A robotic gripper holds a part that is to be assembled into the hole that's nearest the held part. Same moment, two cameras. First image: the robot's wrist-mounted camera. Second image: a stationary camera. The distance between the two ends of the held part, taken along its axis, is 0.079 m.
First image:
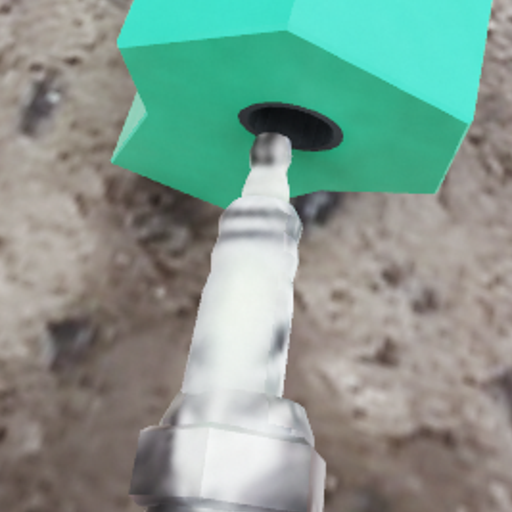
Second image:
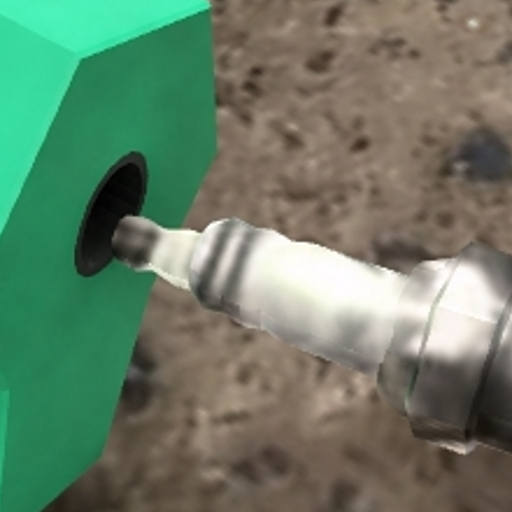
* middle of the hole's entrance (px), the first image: x=290, y=127
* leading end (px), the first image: x=272, y=142
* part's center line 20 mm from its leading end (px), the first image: x=251, y=278
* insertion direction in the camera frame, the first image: [0.24, -0.87, 0.42]
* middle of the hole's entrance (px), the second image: x=112, y=215
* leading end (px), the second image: x=122, y=238
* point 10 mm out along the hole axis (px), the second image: x=184, y=254
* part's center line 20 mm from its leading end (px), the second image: x=278, y=288
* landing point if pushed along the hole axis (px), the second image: x=103, y=227
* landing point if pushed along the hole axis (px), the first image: x=277, y=125
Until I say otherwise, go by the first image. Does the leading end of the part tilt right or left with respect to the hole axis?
left
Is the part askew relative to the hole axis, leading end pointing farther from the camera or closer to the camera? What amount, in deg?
9 degrees farther
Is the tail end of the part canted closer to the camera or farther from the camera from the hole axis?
closer
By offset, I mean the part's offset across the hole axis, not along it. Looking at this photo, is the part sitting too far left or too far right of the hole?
It's sitting too far left.
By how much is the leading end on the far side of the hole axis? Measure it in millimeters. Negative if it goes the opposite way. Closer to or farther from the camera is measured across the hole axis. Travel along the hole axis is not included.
0.4
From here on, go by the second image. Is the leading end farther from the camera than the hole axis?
no
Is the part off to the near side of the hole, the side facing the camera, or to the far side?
near
